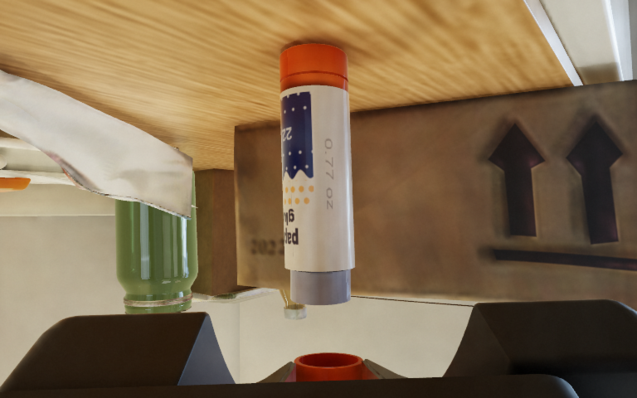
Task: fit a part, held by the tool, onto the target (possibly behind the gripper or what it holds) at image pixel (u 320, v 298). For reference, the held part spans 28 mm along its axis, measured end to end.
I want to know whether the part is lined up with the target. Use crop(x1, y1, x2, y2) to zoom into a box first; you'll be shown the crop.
crop(230, 258, 370, 398)
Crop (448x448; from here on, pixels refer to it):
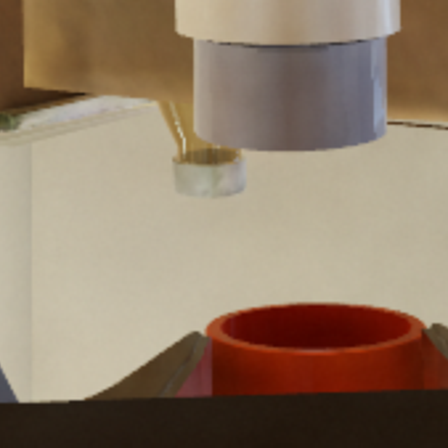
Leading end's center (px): (316, 325)
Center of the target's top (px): (290, 129)
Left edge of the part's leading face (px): (205, 326)
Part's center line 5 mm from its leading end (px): (316, 369)
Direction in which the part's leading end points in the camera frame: [-0.01, -0.99, 0.17]
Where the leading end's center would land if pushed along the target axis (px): (313, 111)

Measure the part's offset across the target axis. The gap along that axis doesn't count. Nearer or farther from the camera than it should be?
farther

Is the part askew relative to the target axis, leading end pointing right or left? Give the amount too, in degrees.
0 deg

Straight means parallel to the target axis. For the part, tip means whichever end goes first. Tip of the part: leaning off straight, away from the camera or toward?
Away

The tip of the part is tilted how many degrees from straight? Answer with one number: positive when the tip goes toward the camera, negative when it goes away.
-8°
